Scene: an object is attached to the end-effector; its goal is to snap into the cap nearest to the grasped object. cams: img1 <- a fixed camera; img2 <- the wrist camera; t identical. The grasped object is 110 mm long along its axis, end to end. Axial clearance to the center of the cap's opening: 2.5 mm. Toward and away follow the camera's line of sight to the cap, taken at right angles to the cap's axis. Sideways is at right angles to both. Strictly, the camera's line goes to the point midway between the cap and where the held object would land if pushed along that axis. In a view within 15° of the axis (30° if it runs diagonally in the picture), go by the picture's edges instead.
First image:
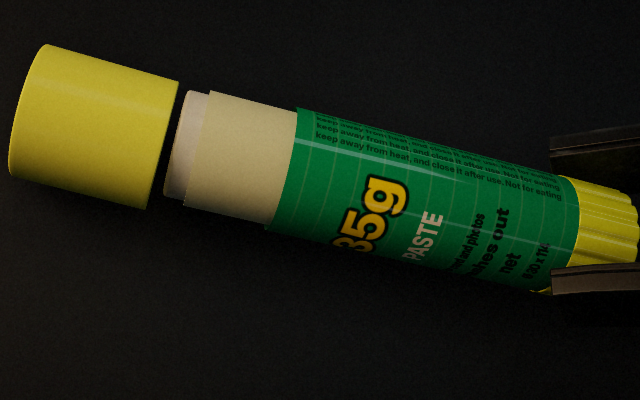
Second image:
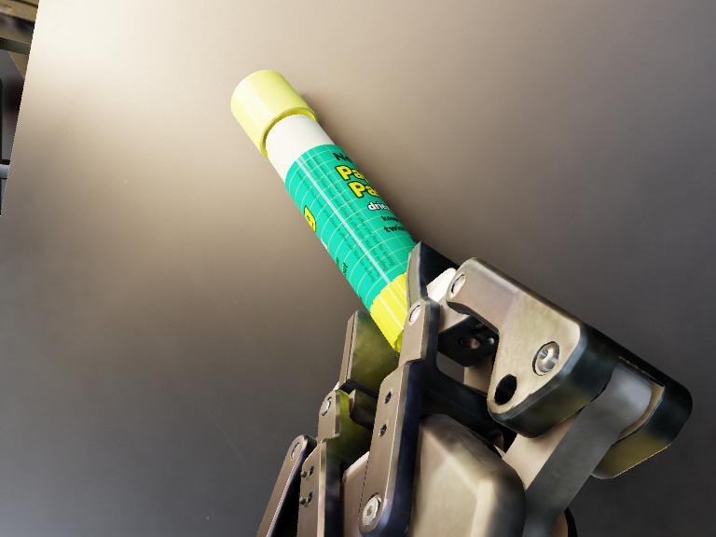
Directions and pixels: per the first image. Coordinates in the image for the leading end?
[174, 142]
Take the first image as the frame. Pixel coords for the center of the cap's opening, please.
[162, 146]
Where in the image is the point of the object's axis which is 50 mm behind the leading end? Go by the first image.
[381, 193]
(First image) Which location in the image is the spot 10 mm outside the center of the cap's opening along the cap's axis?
[205, 157]
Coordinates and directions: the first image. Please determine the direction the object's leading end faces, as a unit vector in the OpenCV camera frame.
[-0.96, -0.23, -0.19]
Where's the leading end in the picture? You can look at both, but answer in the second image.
[290, 137]
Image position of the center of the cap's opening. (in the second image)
[289, 135]
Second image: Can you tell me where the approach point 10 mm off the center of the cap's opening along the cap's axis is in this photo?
[300, 149]
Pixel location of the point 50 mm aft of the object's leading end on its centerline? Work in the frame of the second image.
[345, 212]
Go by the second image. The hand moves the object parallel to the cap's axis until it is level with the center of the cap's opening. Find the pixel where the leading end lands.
[287, 133]
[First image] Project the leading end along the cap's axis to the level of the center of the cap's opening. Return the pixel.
[164, 139]
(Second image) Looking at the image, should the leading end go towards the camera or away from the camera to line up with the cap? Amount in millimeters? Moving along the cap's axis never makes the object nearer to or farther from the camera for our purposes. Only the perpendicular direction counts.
Away, 2 mm
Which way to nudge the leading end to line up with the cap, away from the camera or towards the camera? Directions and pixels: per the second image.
Away
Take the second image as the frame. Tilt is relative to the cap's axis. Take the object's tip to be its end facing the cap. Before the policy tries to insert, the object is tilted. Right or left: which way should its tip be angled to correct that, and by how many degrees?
Left, 2 degrees
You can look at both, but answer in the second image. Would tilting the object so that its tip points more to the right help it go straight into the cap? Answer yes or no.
no
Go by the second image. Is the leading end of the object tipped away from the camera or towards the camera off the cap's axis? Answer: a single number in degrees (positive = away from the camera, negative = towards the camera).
3
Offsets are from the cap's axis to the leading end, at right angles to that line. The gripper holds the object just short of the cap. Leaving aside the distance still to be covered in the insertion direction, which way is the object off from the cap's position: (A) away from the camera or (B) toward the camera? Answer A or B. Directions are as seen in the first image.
B
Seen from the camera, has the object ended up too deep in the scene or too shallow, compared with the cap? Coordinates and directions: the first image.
Too shallow
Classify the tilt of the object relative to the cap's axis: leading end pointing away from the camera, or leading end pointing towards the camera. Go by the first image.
Away
